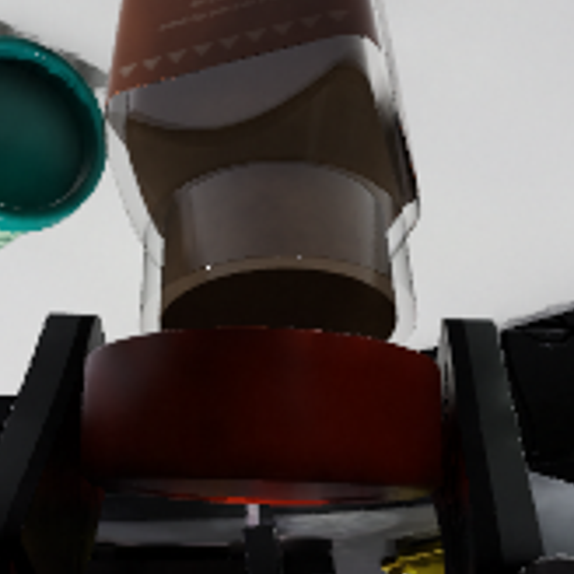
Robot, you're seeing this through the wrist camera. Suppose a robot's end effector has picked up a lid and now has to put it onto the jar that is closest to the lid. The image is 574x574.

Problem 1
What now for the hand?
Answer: Swing the lid's rear end 3° right and 12° closer to the camera, pivoting on its leading end. Move the lid 0.2 cm right and 0.6 cm farther from the camera. Then slide it straight on.
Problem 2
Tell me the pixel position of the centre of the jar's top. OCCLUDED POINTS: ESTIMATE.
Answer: [278, 331]
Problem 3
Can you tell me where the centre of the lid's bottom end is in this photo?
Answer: [262, 373]
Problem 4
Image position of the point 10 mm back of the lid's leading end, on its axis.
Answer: [260, 452]
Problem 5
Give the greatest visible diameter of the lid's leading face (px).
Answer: 354
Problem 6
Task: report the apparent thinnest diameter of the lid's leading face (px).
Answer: 79
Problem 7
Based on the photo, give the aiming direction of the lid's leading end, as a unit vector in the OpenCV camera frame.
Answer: [0.03, -0.93, 0.37]
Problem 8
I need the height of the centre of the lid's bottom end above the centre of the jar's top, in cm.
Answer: 0.9
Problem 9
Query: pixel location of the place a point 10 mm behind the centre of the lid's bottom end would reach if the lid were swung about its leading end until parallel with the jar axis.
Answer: [264, 448]
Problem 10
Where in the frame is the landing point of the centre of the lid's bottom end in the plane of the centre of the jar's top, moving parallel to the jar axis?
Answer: [260, 312]
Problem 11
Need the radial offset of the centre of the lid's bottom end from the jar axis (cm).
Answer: 0.6
